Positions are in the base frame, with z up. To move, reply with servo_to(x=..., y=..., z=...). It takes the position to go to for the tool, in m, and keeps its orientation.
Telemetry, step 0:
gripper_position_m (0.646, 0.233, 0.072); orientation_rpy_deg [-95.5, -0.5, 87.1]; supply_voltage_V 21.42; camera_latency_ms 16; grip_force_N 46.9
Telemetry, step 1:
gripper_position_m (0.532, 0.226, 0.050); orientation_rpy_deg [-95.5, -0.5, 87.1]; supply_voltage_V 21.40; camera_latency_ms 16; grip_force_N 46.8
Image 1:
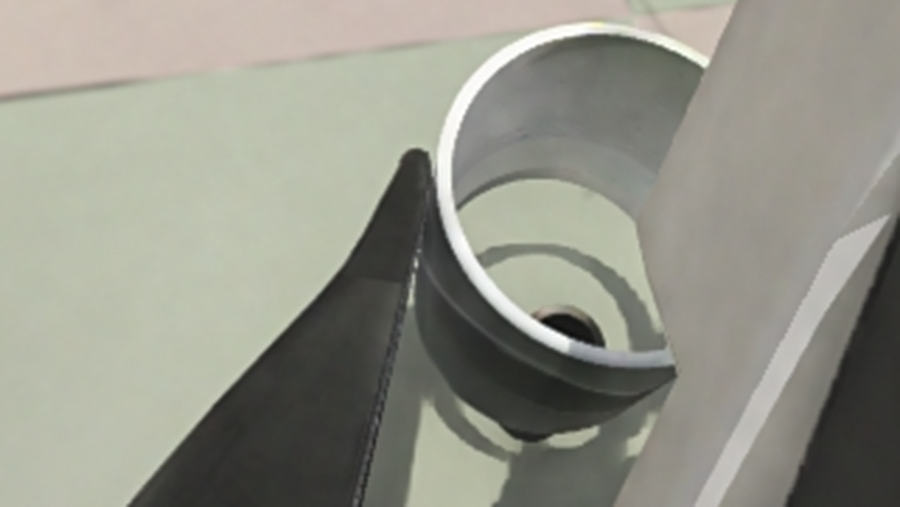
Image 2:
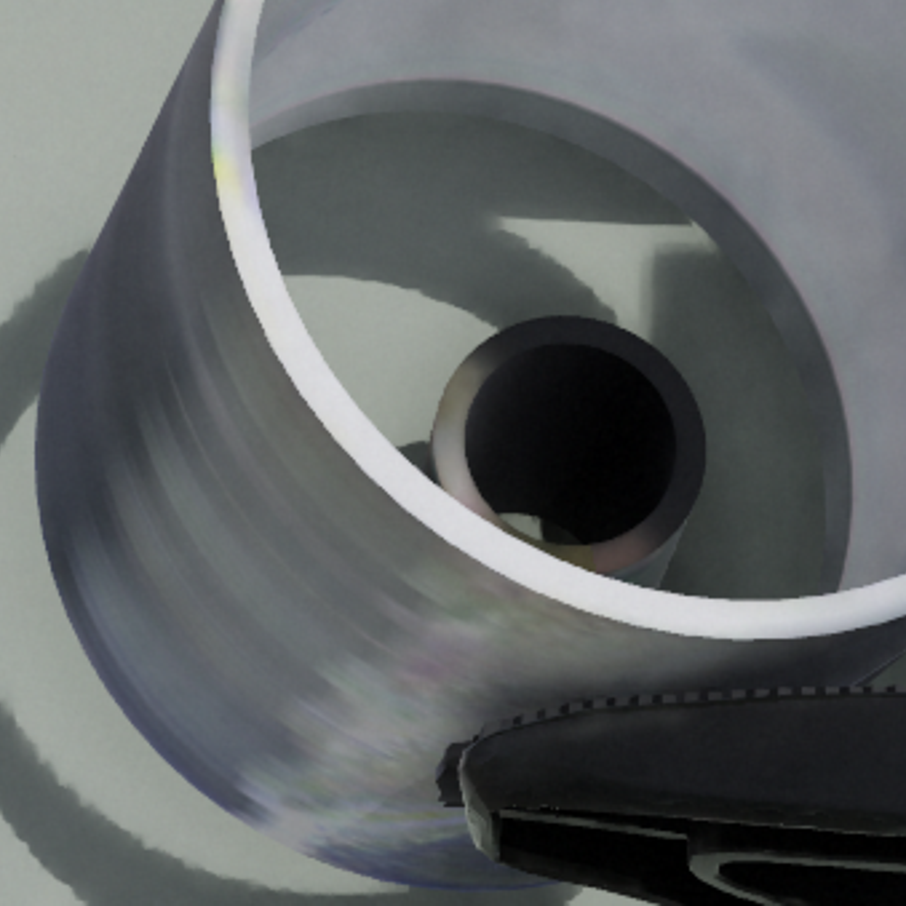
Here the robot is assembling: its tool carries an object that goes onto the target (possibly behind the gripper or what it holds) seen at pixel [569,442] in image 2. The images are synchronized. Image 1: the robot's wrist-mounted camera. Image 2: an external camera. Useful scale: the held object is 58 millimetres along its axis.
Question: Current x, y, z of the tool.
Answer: (0.532, 0.226, 0.050)

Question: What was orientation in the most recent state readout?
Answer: [-95.5, -0.5, 87.1]

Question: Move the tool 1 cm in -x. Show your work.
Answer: Now at (0.532, 0.226, 0.050)
Move by (-0.010, 0.000, 0.000)
x: 0.532 - 0.010 = 0.522
y: 0.226 + 0.000 = 0.226
z: 0.050 + 0.000 = 0.050
So: servo_to(x=0.522, y=0.226, z=0.050)

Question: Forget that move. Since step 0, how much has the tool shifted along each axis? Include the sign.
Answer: (-0.114, -0.007, -0.022)
